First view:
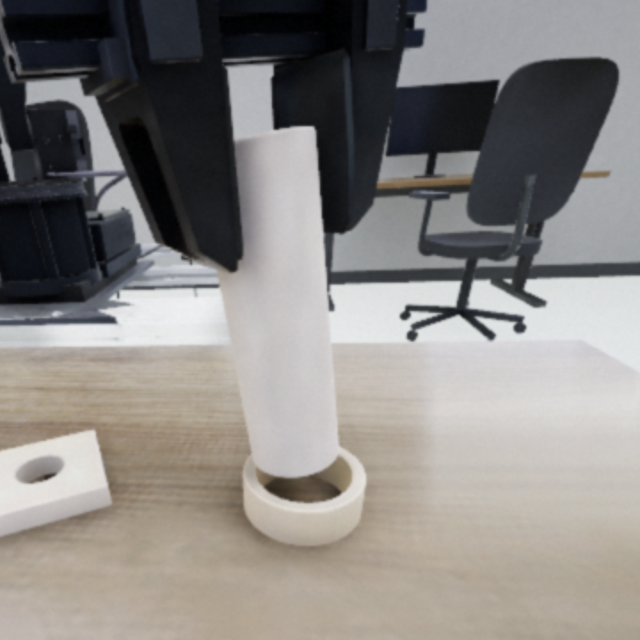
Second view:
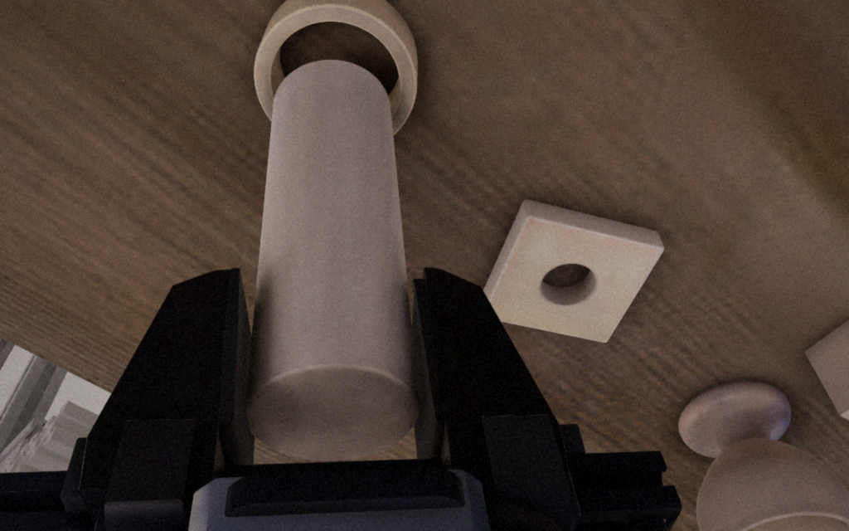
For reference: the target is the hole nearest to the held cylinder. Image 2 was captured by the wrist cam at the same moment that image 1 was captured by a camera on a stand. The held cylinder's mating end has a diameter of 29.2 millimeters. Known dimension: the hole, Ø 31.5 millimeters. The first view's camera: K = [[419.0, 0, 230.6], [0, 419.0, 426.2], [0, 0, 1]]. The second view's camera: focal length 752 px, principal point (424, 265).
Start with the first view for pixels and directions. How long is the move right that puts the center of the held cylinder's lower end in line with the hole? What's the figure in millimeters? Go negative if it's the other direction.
3.0

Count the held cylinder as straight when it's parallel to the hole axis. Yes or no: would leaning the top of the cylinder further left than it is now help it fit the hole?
no

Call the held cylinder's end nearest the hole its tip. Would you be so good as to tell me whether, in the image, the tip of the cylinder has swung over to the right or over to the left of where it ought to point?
It has swung 8° over to the right.

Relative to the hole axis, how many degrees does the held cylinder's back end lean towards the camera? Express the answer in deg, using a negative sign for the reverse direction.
-1

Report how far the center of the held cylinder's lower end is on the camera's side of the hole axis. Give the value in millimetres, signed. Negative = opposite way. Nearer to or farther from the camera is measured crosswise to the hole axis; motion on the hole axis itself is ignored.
-3.8

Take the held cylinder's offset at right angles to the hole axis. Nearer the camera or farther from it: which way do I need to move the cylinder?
Nearer the camera.
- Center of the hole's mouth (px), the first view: (303, 469)
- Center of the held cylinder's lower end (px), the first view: (295, 452)
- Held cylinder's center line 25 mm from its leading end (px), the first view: (286, 385)
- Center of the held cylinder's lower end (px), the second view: (332, 111)
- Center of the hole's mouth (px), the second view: (335, 85)
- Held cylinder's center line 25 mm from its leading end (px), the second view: (333, 173)
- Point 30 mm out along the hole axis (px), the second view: (323, 147)
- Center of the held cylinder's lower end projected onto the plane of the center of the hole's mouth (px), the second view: (333, 103)
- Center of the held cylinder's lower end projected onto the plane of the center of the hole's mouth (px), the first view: (294, 462)
